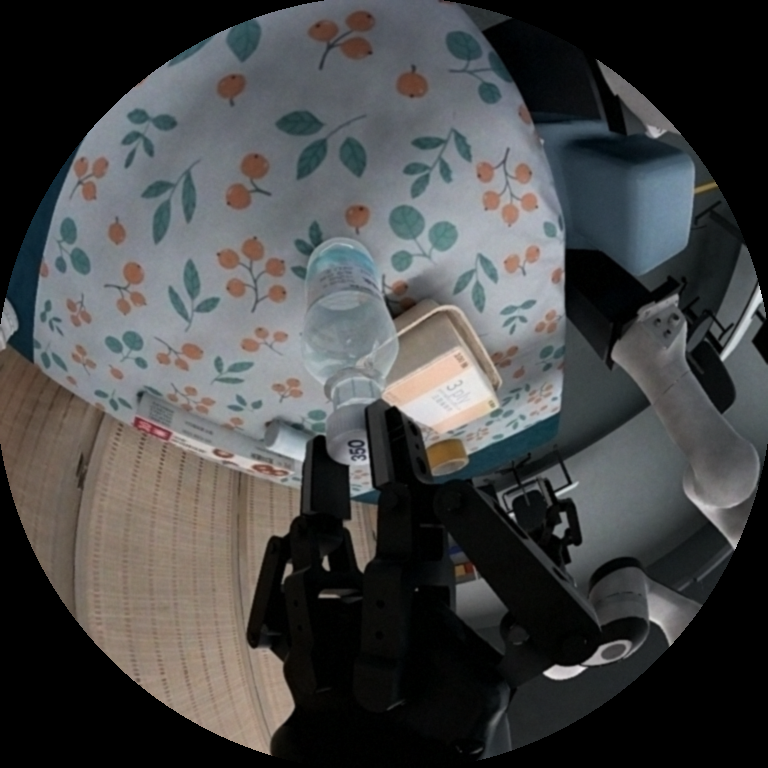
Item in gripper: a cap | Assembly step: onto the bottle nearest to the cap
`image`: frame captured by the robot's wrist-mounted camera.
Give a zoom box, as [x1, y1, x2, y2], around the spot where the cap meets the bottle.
[310, 370, 410, 470]
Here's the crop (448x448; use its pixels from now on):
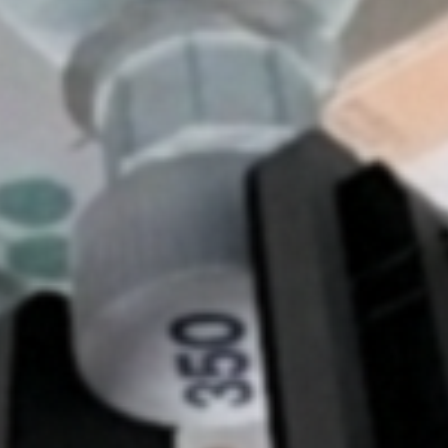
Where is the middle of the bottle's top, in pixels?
(219, 188)
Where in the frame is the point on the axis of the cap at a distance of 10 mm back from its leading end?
(221, 321)
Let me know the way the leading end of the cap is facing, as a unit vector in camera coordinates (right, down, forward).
[-0.17, -0.69, 0.70]
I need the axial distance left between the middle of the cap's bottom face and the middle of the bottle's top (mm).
6.4
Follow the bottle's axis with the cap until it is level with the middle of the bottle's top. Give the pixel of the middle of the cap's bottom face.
(203, 191)
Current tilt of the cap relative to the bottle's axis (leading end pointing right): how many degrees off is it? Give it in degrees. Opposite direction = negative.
0
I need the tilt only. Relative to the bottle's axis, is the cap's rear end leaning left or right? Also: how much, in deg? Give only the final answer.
0°
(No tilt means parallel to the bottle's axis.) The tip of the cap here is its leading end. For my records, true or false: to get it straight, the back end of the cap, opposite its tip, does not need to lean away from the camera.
False
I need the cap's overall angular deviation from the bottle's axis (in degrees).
7
